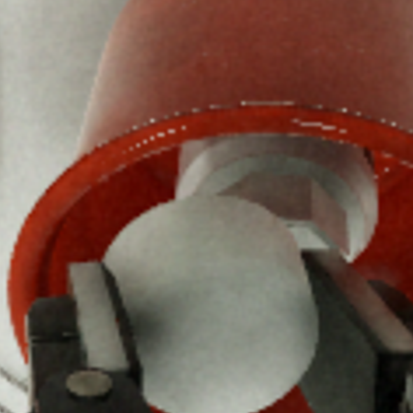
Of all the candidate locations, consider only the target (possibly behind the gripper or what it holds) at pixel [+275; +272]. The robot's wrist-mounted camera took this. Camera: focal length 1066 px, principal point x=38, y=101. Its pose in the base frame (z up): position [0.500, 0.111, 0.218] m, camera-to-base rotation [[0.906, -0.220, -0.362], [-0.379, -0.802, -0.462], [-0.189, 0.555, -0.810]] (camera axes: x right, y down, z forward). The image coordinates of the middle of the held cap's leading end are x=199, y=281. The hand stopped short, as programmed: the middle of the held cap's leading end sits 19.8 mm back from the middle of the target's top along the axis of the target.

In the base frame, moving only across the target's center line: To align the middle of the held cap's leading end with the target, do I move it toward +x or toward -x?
+x
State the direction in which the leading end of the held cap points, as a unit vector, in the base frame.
[-0.27, -0.01, -0.96]
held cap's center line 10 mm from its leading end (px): x=212, y=323
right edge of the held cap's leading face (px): x=301, y=274
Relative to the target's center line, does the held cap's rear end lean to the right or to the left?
right
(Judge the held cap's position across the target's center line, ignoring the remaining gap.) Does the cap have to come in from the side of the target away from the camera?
No
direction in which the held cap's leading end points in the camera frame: [-0.06, -0.46, 0.88]
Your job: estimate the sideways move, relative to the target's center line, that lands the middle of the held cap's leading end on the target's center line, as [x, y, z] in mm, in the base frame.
[6.7, -18.0, 0.0]
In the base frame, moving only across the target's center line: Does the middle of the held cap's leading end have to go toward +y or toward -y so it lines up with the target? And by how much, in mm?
18.0 mm -y
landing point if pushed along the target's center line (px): x=207, y=201
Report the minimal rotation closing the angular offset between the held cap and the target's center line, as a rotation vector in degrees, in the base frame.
[1, -16, 0]
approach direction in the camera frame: [0.19, -0.56, 0.81]
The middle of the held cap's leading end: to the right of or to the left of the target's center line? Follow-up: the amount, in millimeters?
12.2 mm left
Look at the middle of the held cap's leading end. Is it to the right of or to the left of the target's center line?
left
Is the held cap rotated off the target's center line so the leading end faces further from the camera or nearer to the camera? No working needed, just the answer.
further
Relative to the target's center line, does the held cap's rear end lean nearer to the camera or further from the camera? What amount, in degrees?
5.9° nearer
